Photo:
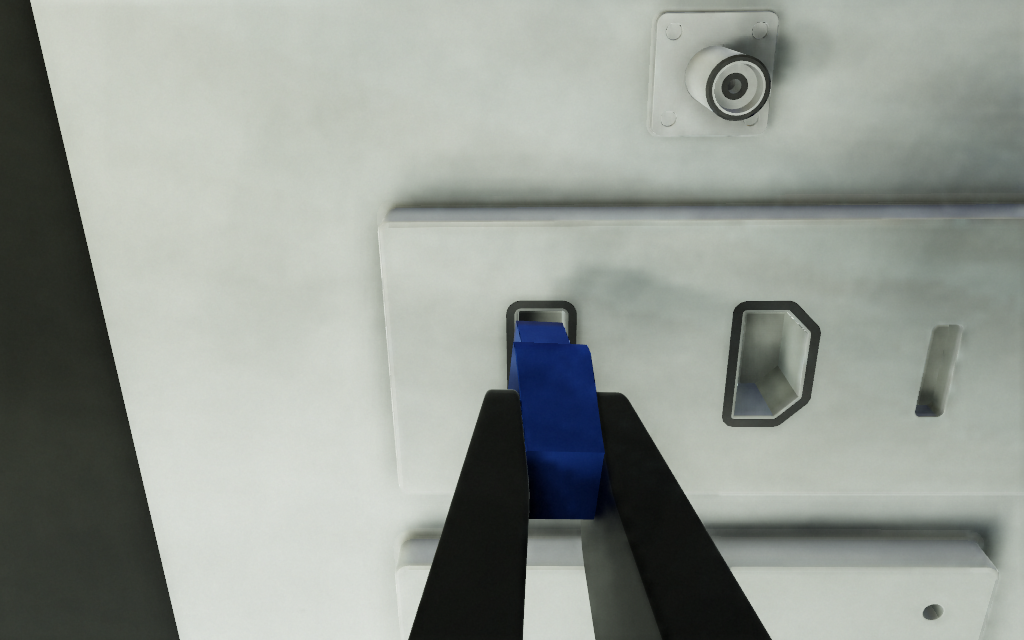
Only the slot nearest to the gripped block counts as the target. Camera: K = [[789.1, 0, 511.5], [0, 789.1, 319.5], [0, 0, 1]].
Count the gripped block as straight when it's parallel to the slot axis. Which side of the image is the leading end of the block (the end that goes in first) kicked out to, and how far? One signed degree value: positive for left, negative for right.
7.0°
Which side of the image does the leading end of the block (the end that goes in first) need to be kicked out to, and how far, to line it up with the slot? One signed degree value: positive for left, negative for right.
-7.0°
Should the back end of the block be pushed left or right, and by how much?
Left, 7.0°
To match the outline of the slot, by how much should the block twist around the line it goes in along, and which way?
Anticlockwise, 6.1°.
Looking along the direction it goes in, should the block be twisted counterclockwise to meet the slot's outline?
Yes.
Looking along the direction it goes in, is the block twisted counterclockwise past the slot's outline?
No.
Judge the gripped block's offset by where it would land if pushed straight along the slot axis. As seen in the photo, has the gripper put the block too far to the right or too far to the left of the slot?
It has put it too far to the left.
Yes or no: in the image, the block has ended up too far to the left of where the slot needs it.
Yes
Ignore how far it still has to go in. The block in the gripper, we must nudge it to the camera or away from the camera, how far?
Away from the camera, 4.9 mm.
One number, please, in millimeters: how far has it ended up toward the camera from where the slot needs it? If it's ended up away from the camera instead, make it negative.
+4.9 mm
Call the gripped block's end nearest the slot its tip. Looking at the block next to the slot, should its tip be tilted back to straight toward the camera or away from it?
Its tip should be tilted back away from the camera.
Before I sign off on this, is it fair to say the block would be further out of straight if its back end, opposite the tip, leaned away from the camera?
Yes
